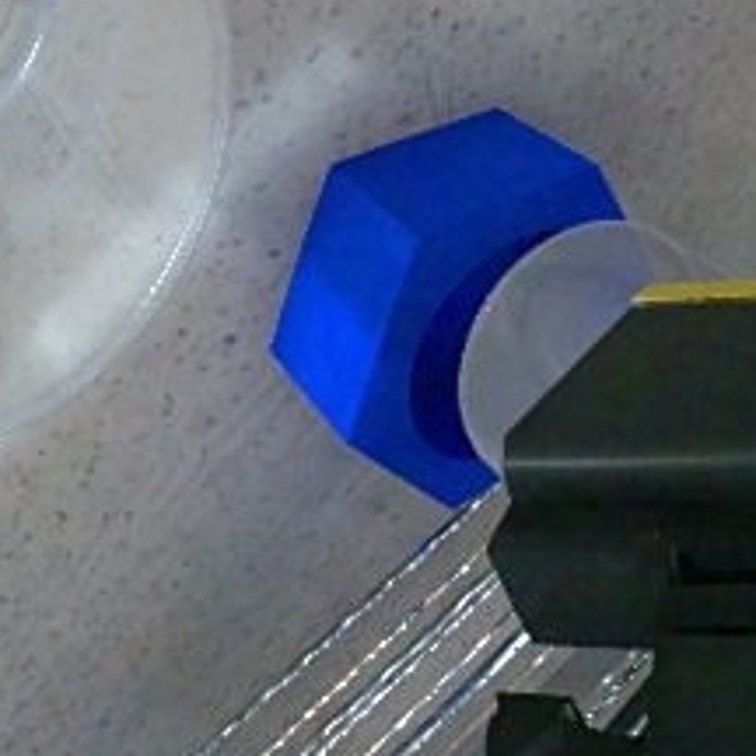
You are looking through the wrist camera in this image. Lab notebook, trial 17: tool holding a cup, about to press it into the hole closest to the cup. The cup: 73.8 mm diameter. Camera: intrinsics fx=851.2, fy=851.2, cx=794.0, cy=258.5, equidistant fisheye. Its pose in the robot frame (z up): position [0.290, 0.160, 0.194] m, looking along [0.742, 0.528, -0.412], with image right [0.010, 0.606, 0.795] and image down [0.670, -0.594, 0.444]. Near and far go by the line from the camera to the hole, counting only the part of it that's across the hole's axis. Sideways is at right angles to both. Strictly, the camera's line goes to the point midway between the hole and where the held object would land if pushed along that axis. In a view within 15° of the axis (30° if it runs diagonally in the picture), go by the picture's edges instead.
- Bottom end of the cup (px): (590, 360)
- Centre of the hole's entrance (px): (518, 350)
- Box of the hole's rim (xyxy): [409, 230, 612, 459]
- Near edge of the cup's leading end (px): (497, 282)
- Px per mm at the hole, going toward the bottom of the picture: 3.5
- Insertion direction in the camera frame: [-0.80, -0.44, 0.41]
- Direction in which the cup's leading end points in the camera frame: [-0.70, -0.33, 0.63]
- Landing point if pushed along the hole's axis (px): (511, 300)
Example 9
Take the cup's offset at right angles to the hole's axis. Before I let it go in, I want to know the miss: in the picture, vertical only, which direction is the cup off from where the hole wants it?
Up
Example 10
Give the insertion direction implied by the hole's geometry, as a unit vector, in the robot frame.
[0.00, 0.00, -1.00]
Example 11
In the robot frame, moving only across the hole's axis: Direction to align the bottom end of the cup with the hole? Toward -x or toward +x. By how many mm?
19 mm +x
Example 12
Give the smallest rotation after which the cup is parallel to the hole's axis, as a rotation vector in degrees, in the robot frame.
[-6, 14, 0]
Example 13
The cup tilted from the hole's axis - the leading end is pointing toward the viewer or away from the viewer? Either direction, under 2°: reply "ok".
Away
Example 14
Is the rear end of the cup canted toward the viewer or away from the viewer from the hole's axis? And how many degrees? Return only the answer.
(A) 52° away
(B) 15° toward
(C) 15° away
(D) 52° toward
B
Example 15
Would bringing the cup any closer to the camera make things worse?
Yes
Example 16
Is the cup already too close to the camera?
Yes
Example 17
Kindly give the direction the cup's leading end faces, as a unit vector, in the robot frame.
[0.24, 0.10, -0.97]
